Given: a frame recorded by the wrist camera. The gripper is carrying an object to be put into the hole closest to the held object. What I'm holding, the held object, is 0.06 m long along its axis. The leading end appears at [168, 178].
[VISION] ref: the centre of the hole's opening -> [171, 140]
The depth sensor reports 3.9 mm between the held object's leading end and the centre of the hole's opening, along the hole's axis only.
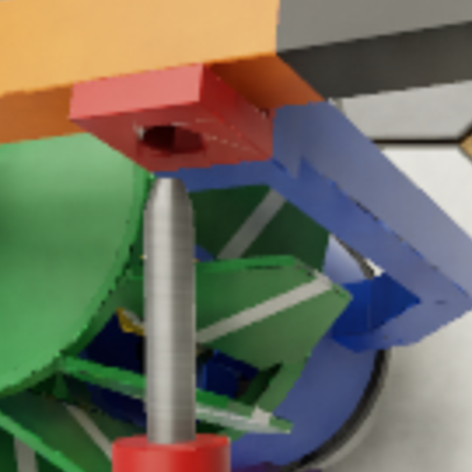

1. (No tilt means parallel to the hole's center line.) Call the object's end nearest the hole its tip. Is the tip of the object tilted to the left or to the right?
The tip is tilted to the left.
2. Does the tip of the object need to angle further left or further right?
Further right
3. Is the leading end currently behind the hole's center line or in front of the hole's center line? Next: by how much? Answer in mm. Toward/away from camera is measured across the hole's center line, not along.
2.8 mm behind
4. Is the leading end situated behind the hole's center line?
Yes
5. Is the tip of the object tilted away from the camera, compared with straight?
No
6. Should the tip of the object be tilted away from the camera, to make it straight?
Yes
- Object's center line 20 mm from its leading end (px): [170, 341]
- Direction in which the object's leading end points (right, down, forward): [-0.01, -1.00, 0.03]
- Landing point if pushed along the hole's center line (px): [171, 148]
